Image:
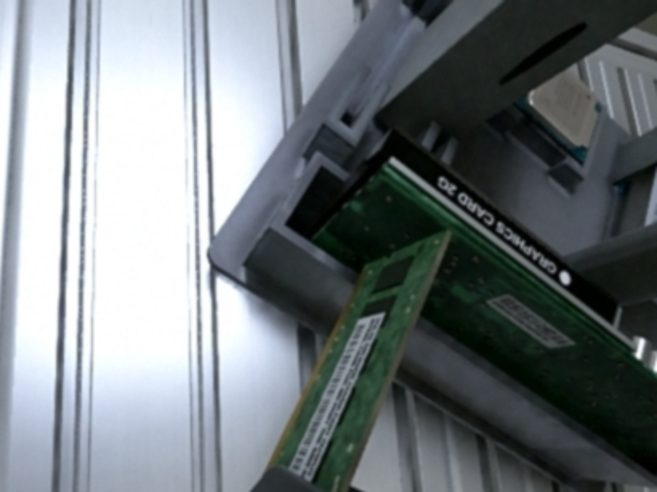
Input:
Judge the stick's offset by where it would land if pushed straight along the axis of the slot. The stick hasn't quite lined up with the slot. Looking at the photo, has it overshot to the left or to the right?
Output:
It has overshot to the left.

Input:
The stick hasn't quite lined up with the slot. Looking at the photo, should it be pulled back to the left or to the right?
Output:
It should be pulled back to the right.

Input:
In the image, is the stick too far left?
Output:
Yes

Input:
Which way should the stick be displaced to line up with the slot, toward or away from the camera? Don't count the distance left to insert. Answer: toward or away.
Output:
away

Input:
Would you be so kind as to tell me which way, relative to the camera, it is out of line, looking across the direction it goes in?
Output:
Toward the camera

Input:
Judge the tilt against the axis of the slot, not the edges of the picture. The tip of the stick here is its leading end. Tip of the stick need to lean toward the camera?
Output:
Yes

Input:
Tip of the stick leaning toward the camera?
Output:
No
